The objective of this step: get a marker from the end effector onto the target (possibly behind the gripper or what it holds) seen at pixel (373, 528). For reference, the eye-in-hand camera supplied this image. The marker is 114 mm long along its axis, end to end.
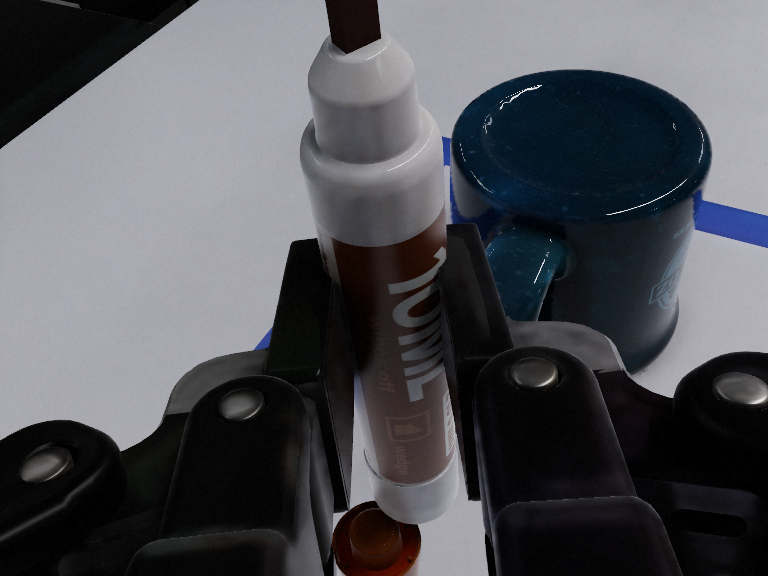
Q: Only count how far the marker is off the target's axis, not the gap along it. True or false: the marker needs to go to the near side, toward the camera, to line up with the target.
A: True
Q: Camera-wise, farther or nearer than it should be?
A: Farther
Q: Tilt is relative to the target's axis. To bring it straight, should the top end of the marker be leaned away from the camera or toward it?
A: Lean it 4 degrees away from the camera.
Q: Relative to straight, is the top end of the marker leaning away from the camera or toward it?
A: It leans 4 degrees toward the camera.
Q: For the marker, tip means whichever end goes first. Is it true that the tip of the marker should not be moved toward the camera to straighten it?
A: No
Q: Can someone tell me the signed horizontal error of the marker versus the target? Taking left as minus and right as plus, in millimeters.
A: +9.7 mm
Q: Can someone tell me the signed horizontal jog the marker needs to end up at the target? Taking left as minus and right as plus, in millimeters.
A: -9.7 mm
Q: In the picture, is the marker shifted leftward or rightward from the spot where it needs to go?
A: It's shifted rightward.
